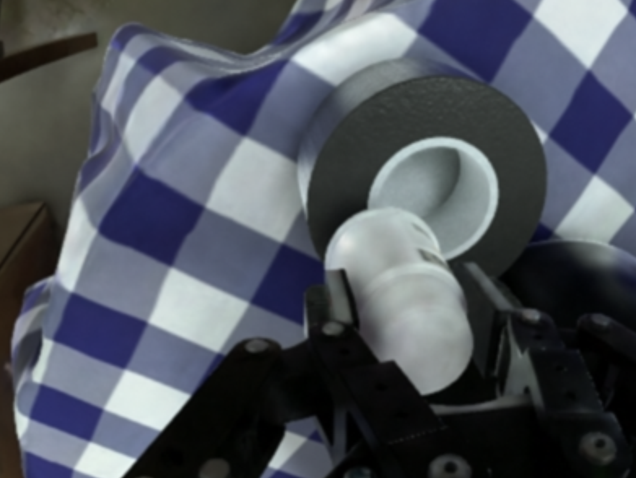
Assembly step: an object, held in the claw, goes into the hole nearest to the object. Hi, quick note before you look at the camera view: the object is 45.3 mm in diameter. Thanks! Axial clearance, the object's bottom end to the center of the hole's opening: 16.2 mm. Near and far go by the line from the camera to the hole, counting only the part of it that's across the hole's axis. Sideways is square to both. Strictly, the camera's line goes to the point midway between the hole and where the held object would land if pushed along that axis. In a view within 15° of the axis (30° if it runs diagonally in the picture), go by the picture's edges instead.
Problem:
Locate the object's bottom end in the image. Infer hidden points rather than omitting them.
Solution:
[382, 262]
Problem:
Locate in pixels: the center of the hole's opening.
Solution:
[435, 204]
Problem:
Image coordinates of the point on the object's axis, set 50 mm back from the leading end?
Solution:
[410, 321]
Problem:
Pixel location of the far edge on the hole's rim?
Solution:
[457, 247]
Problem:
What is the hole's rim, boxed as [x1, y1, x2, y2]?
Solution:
[376, 146, 490, 256]
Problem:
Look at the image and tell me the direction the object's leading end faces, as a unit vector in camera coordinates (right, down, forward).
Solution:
[0.02, -0.34, 0.94]
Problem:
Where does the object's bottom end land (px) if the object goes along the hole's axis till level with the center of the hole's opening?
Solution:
[374, 242]
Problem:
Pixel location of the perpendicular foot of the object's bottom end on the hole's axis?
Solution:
[448, 221]
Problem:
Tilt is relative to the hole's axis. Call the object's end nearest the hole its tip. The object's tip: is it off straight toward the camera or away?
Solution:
Away, by 10°.
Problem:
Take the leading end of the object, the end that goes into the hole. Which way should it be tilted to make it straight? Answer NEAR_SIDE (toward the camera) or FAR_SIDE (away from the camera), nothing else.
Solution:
NEAR_SIDE
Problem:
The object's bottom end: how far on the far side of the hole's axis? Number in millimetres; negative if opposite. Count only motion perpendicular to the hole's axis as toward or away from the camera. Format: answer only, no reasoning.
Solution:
+1.5
